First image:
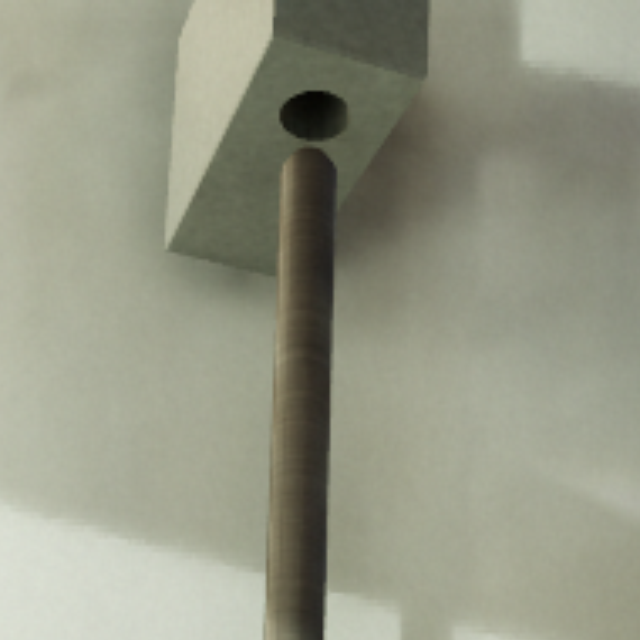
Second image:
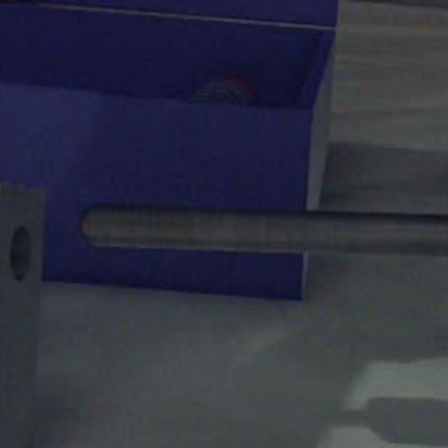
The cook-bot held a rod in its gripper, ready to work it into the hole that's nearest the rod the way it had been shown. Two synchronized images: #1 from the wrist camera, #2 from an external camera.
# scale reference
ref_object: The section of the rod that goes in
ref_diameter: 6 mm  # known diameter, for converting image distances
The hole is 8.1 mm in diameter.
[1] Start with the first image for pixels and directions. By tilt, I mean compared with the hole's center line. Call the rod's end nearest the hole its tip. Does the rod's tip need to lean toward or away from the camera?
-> It needs to lean toward the camera.

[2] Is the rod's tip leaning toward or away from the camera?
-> It's leaning away from the camera.

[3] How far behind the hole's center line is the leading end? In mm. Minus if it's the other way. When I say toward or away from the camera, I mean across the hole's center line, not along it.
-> -5.5

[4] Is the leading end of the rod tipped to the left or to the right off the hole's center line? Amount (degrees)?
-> 1° left
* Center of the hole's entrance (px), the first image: [315, 116]
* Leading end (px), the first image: [309, 157]
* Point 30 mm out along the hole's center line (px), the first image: [303, 359]
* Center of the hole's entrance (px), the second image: [20, 253]
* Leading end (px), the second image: [81, 223]
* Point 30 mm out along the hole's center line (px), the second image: [226, 271]
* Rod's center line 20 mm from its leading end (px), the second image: [222, 228]
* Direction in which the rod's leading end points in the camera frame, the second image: [-1.00, -0.04, 0.03]
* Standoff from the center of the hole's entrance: 9.3 mm
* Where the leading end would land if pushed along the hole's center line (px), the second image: [16, 217]
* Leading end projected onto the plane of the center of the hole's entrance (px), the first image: [313, 81]
